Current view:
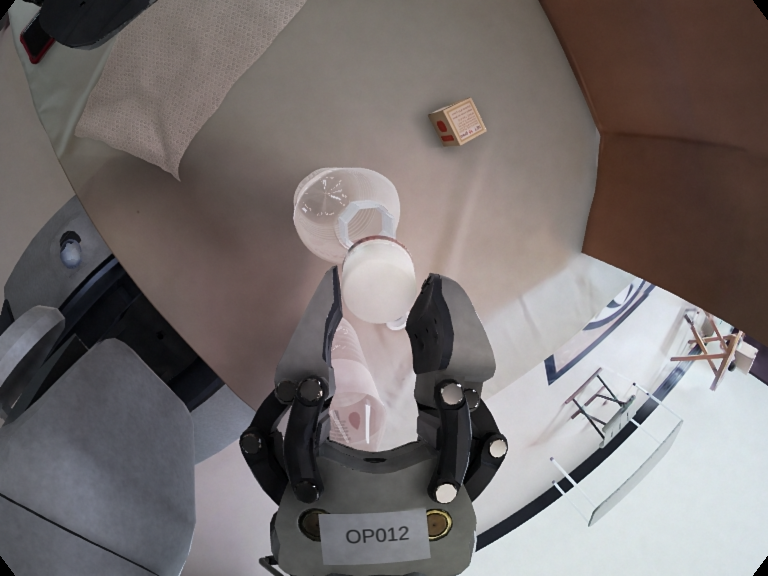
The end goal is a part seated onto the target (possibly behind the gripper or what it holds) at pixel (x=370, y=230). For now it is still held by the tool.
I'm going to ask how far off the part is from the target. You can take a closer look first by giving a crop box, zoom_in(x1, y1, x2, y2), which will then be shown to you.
zoom_in(260, 170, 460, 370)
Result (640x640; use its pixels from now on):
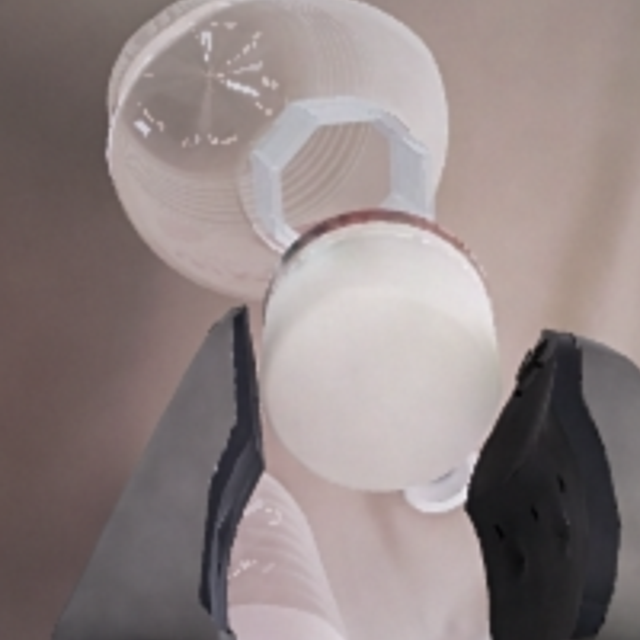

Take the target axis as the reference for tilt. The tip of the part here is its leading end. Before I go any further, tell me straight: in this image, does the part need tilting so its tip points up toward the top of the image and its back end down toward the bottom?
No

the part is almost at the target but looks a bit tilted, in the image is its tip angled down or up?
its tip is angled up.

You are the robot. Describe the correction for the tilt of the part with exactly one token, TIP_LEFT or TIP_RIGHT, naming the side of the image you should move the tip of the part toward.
TIP_LEFT

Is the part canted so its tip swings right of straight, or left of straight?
Right

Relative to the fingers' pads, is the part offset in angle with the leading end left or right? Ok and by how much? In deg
0 degrees

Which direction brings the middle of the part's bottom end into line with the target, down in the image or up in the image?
Up

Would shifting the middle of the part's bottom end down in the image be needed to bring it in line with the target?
No

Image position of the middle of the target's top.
(354, 193)

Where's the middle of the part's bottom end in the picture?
(377, 316)

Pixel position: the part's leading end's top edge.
(377, 209)

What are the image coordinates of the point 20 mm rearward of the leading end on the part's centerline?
(379, 390)

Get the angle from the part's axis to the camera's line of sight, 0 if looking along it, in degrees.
27 degrees

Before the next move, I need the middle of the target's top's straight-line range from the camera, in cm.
15.0 cm

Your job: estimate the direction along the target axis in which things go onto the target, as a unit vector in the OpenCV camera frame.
[-0.29, -0.36, 0.89]

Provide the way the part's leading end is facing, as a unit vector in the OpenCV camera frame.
[-0.03, -0.51, 0.86]

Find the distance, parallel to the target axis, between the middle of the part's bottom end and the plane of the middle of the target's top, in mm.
10.3 mm

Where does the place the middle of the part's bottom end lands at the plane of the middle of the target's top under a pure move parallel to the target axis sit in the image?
(359, 295)

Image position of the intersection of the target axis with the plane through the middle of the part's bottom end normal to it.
(372, 208)
